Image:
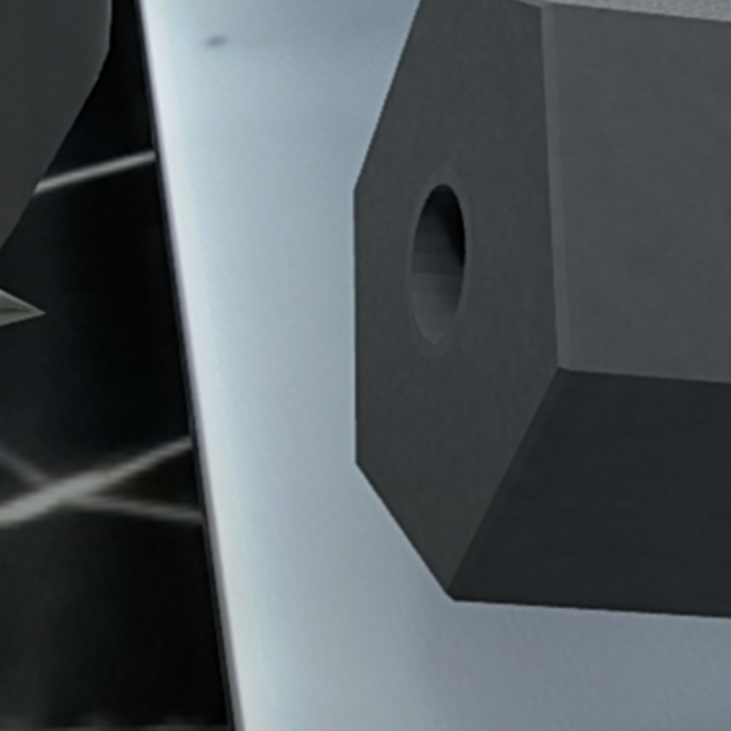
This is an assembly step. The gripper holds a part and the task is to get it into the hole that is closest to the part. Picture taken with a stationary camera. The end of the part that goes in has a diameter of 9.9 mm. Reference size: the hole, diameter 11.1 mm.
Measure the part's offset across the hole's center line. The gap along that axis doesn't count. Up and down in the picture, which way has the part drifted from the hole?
Down
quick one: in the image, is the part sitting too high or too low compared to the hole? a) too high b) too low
b
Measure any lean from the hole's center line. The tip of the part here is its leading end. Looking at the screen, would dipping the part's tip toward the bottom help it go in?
No
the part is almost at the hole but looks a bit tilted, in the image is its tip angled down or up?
its tip is angled down.
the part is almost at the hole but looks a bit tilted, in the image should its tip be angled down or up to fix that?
its tip should be angled up.
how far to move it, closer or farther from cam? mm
closer, 3.5 mm
